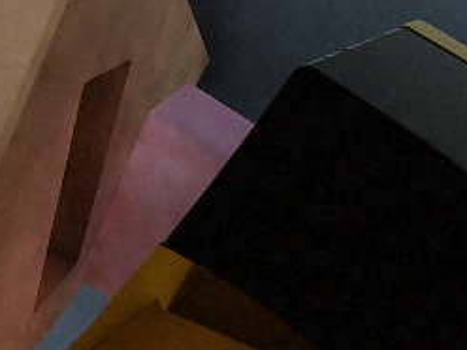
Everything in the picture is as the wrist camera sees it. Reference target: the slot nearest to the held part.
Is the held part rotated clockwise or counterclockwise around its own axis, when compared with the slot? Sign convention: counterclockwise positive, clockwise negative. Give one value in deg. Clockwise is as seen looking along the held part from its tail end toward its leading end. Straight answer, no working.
7
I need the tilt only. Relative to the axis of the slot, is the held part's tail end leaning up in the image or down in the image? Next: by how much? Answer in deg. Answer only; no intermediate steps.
Down, 10°
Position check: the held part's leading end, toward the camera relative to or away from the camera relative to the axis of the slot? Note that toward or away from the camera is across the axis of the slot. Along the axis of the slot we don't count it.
Away
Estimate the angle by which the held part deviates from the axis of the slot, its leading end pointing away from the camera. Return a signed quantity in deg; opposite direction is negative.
2
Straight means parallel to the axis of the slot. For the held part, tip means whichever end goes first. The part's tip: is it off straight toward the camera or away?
Away, by 2°.
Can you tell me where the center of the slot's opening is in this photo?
(80, 191)
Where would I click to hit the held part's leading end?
(128, 186)
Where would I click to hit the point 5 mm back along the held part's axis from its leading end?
(160, 206)
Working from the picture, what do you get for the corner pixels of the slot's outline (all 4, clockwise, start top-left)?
(84, 83), (134, 51), (77, 261), (29, 322)
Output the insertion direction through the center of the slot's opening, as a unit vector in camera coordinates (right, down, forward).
[-0.92, -0.39, -0.08]
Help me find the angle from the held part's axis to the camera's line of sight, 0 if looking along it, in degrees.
78°
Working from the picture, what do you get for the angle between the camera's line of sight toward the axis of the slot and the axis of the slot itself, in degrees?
76°
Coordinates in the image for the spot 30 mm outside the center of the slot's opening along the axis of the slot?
(307, 286)
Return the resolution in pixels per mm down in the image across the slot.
8.3
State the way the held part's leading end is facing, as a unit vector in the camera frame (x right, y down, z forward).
[-0.84, -0.54, -0.04]
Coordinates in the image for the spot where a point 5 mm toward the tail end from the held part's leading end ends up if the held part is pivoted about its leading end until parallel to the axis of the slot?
(163, 201)
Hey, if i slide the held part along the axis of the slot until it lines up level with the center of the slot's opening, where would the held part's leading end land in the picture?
(100, 174)
